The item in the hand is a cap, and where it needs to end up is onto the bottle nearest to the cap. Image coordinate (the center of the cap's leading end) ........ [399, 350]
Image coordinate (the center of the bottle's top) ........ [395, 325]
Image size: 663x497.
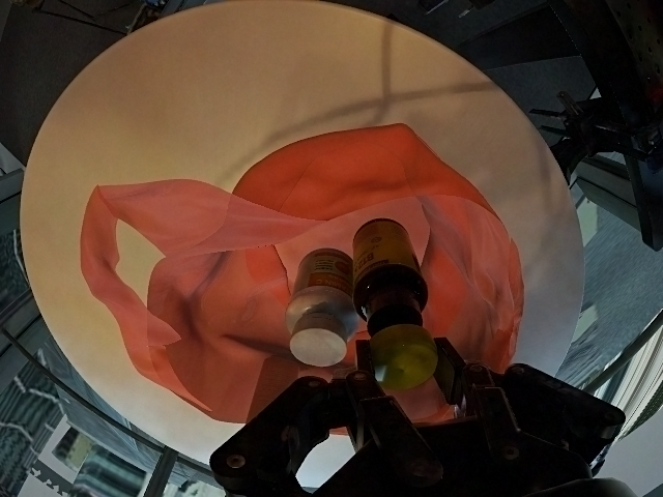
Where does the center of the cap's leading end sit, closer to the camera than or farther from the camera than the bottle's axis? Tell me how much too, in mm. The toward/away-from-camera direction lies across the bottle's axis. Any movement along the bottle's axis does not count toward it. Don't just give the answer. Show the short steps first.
Leading end at [399, 350], bottle at [395, 325]
Gap along the axis ≈ 13.0 mm
Pushed straight on, it lands at [397, 334]
Its miss has a component of 8.7 px farther from the camera
Scale that way ≈ 1.21 px/mm
Offset = 8.7 / 1.21 = 7.2 mm
So: Farther, 7.2 mm
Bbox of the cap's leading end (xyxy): [364, 323, 433, 372]
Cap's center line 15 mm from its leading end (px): [403, 370]
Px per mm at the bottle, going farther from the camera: 1.2
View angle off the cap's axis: 47°
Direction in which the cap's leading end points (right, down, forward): [0.01, -0.45, 0.89]
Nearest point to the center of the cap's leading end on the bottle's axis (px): [397, 341]
